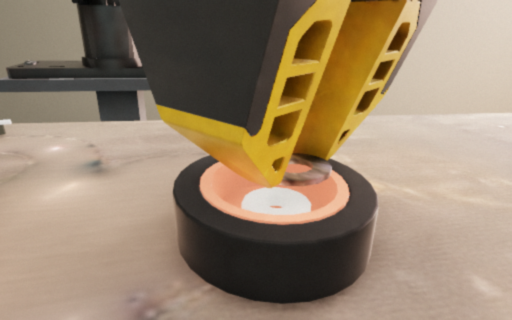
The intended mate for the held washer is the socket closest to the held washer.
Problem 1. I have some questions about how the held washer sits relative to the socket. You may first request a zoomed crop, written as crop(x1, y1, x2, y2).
crop(140, 50, 410, 320)
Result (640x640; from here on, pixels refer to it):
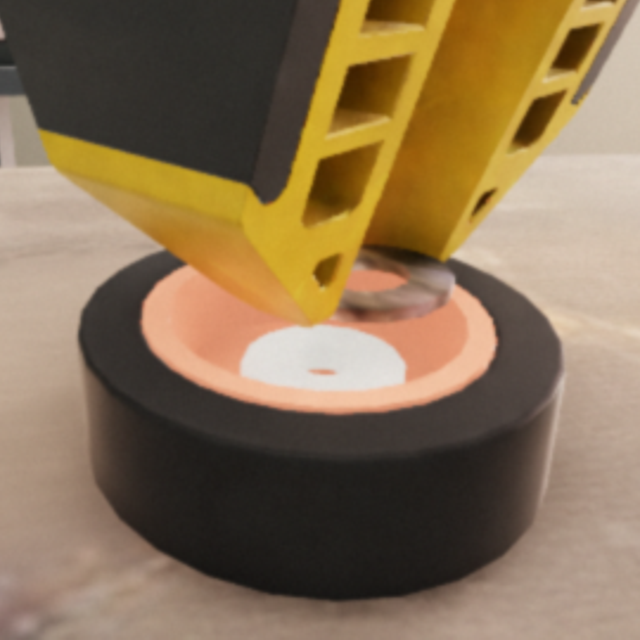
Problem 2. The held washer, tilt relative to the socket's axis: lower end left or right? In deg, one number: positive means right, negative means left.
2
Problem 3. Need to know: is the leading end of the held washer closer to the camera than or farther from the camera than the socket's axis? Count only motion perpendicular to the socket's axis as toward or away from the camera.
farther
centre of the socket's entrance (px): (316, 310)
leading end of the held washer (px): (366, 286)
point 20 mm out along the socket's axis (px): (322, 177)
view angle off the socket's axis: 65°
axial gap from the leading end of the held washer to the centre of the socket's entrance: 1.4 mm
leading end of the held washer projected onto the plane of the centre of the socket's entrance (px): (365, 294)
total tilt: 3°
